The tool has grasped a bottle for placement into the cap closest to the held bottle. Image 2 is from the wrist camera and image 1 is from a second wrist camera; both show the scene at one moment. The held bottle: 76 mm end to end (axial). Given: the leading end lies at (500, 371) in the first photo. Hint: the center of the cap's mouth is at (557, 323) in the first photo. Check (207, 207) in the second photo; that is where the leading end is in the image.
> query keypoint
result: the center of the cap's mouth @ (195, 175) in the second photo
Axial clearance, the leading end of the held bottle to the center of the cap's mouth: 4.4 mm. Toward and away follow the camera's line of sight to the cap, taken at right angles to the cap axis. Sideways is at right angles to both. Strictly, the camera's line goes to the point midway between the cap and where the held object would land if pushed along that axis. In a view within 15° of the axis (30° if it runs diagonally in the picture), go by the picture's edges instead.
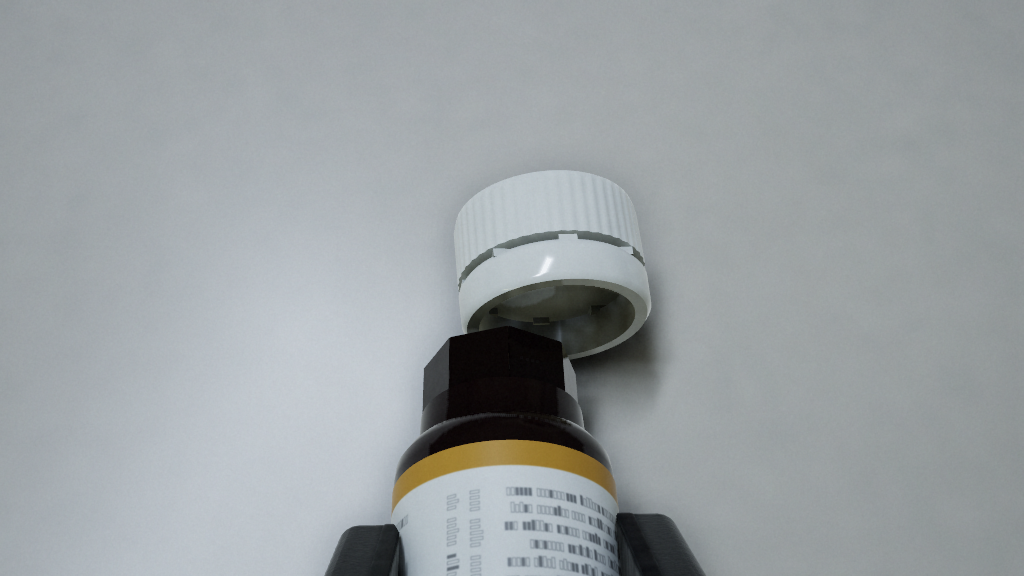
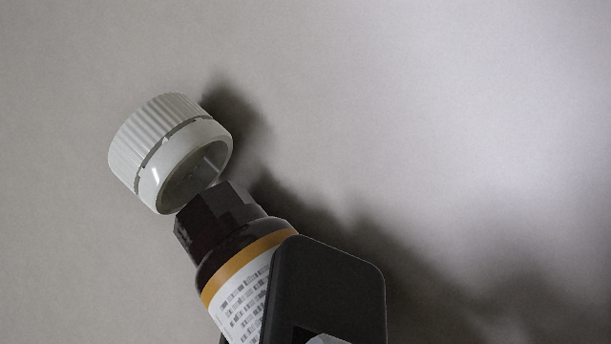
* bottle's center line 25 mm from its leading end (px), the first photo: (507, 572)
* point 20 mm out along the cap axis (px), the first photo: (577, 486)
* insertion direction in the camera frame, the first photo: [-0.09, -0.87, 0.48]
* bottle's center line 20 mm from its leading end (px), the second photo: (260, 280)
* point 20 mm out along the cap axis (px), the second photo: (263, 239)
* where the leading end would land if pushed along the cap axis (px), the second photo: (194, 194)
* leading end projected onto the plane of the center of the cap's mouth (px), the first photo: (496, 337)
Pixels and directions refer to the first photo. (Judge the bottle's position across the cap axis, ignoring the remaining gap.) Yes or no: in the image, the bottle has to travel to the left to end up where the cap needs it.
No
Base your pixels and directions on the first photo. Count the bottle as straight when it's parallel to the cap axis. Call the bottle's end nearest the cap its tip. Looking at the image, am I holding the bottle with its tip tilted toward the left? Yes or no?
No
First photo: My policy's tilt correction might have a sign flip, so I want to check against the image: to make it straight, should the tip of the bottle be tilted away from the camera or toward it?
The tip should be tilted toward the camera.
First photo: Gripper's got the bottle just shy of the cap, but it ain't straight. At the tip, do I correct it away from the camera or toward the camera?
Toward
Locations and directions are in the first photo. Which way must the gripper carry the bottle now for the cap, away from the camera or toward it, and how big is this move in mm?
Toward the camera, 2.1 mm.
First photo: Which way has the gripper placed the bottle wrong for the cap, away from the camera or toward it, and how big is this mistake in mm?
Away from the camera, 2.1 mm.
